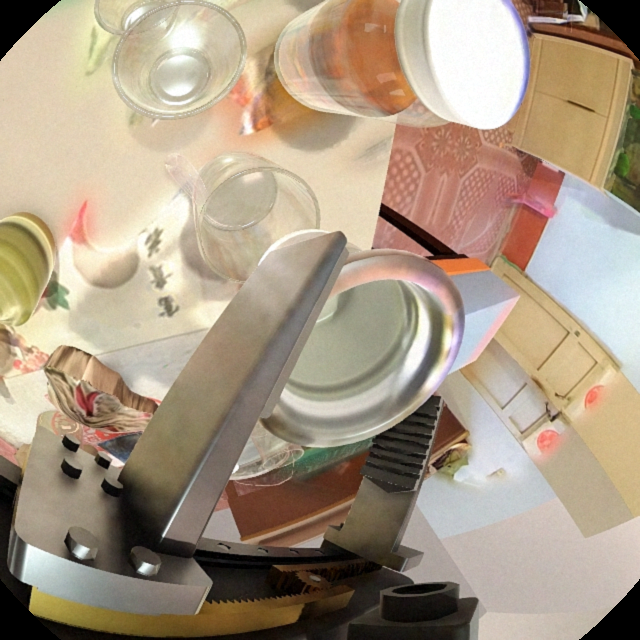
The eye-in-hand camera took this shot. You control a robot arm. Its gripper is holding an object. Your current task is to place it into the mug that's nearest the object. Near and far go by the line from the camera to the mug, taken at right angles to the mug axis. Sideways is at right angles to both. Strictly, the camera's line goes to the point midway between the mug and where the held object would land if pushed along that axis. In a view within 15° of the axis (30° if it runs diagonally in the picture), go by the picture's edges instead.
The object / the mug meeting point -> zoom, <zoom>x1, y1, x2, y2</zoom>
<zoom>80, 20, 450, 390</zoom>
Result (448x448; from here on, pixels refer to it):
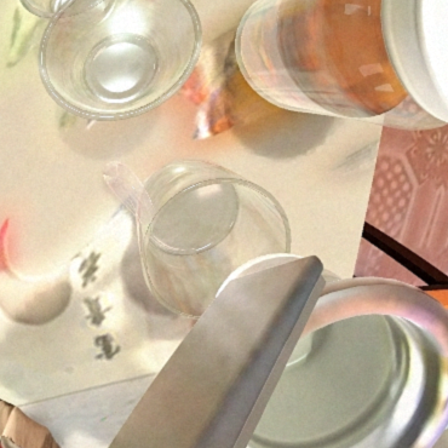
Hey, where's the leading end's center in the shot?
(275, 315)
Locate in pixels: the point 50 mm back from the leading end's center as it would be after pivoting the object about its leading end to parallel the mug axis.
(336, 400)
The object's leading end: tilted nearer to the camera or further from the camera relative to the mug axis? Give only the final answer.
further
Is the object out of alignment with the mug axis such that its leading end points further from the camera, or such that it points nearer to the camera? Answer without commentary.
further
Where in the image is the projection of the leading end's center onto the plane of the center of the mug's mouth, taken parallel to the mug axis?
(246, 276)
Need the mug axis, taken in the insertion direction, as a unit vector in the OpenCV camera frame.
[-0.43, -0.64, 0.64]
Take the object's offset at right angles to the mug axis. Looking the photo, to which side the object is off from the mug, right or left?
Right
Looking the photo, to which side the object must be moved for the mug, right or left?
Left
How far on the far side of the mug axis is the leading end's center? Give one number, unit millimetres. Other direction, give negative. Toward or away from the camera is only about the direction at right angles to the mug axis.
18.8
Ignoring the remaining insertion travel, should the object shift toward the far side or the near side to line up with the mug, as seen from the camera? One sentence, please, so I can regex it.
It should shift toward the near side.
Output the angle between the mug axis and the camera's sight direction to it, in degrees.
29°
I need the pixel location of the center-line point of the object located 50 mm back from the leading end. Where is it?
(320, 381)
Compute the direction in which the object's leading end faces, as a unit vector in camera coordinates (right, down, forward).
[-0.31, -0.50, 0.81]
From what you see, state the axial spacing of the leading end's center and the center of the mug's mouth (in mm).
36.1 mm
